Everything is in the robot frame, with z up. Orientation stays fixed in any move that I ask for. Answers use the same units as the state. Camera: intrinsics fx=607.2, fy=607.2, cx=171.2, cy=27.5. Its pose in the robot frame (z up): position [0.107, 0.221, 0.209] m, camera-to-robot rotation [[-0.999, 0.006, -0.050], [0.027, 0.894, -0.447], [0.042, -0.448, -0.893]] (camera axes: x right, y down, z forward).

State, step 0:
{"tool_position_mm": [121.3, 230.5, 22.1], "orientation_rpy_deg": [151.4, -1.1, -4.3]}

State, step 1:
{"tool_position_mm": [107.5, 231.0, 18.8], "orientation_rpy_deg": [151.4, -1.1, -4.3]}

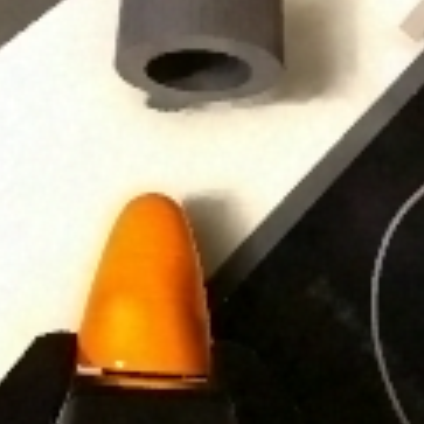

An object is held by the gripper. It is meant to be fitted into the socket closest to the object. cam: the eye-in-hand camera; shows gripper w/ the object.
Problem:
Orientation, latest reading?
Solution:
[151.4, -1.1, -4.3]
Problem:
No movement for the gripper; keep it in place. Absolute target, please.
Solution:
[107.5, 231.0, 18.8]
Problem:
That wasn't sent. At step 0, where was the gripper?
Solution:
[121.3, 230.5, 22.1]
